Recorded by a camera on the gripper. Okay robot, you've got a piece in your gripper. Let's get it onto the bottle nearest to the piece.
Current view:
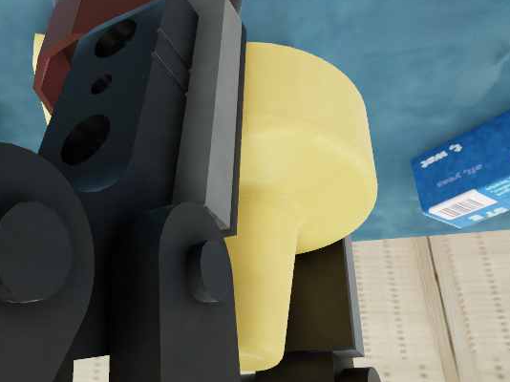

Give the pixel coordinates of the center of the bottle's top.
(127, 98)
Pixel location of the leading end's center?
(248, 128)
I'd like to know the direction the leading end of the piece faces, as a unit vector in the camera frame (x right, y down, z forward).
[0.07, -0.79, 0.60]
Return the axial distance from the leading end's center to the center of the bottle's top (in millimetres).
6.8
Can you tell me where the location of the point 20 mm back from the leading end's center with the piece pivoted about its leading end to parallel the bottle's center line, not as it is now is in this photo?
(247, 231)
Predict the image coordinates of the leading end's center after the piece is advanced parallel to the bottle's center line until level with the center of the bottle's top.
(248, 99)
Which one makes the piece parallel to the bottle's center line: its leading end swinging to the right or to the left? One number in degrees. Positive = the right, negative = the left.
-1.9
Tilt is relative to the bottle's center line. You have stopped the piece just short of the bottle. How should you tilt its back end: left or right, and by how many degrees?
Right, 1.9°
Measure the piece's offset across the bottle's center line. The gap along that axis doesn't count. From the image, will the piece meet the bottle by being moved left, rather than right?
Yes
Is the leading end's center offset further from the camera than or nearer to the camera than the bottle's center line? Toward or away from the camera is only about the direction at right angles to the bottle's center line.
nearer
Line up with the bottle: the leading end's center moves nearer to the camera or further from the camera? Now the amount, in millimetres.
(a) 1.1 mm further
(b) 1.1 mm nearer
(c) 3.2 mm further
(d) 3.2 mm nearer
c
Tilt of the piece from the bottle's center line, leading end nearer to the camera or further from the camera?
further
